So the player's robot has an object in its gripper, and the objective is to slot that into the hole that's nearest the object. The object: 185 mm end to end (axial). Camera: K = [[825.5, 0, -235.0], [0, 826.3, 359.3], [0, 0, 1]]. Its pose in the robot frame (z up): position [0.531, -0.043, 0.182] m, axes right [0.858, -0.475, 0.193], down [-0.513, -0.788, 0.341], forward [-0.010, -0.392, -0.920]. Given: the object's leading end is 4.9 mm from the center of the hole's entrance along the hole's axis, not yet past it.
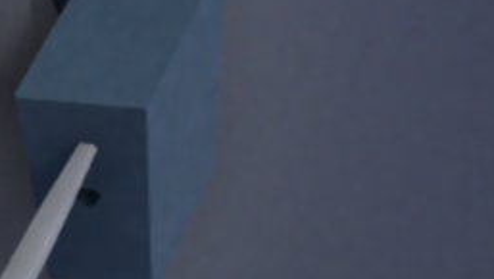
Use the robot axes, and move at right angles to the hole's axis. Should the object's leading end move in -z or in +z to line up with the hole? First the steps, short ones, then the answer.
Move right ≈ 3.9 mm, along [0.51, -0.67, 0.54]
Move away from the camera ≈ 17.9 mm, along [-0.17, -0.69, -0.70]
z: 3.9 × 0.54 + 17.9 × -0.7 = -10.4 mm
Answer: -z
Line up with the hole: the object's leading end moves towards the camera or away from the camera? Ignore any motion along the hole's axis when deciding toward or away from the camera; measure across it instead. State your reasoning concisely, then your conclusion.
Leading end at (86, 148), hole at (86, 197)
Gap along the axis ≈ 4.9 mm
Pushed straight in, it lands at (97, 128)
Its miss has a component of 68.6 px towards the camera
Scale that way ≈ 3.82 px/mm
Offset = 68.6 / 3.82 = 18.0 mm
Answer: away
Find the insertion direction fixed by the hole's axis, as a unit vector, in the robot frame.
[0.84, 0.27, -0.47]
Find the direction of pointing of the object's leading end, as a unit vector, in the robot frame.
[0.84, 0.27, -0.47]
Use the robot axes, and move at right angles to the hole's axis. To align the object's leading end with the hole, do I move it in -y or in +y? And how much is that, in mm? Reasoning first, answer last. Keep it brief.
Move right ≈ 3.9 mm, along [0.51, -0.67, 0.54]
Move away from the camera ≈ 17.9 mm, along [-0.17, -0.69, -0.70]
y: 3.9 × -0.67 + 17.9 × -0.69 = -15.0 mm
Answer: 15.0 mm -y
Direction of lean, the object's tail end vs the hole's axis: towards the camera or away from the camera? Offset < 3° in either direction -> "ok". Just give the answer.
ok
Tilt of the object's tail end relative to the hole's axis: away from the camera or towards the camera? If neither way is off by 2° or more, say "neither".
neither
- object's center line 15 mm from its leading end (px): (51, 215)
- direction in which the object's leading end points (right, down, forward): [0.50, -0.80, 0.32]
